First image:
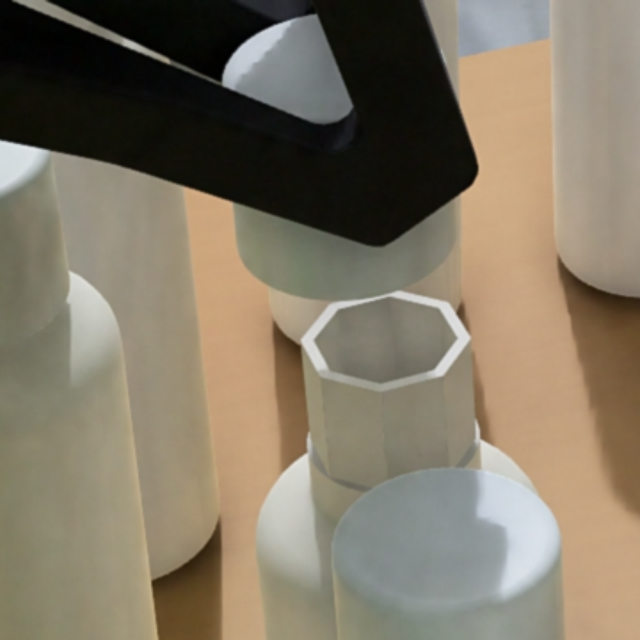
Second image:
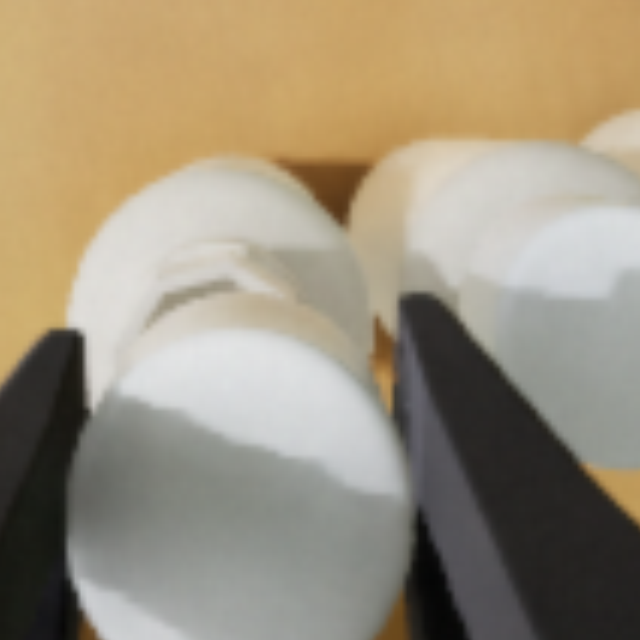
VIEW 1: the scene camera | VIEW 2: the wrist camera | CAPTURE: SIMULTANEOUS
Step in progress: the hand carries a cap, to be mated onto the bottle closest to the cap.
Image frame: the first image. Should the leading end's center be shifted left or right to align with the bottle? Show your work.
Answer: Leading end at [347, 238], bottle at [385, 339]
Gap along the axis ≈ 17.1 mm
Pushed straight on, it lands at [357, 357]
Its miss has a component of 30.0 px left
Scale that way ≈ 8.51 px/mm
Offset = 30.0 / 8.51 = 3.5 mm
=> Right
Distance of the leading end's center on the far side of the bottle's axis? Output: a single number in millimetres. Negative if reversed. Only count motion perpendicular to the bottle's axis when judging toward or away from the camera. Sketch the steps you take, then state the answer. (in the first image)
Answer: Leading end at [347, 238], bottle at [385, 339]
Gap along the axis ≈ 17.1 mm
Pushed straight on, it lands at [357, 357]
Its miss has a component of 15.9 px toward the camera
Scale that way ≈ 5.12 px/mm
Offset = 15.9 / 5.12 = 3.1 mm
=> -3.1
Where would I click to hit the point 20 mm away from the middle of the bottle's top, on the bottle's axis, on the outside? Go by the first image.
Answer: [375, 199]
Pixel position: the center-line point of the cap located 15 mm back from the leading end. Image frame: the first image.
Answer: [338, 126]
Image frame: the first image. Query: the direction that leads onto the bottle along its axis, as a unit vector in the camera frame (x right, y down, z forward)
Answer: [0.09, 0.78, 0.62]
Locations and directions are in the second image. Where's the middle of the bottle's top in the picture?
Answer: [214, 367]
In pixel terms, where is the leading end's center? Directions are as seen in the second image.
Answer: [243, 446]
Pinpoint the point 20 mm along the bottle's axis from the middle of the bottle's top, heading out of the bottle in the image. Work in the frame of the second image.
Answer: [207, 407]
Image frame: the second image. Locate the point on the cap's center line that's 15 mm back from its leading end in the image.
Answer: [241, 489]
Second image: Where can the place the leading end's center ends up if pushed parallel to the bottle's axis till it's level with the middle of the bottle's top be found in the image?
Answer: [244, 407]
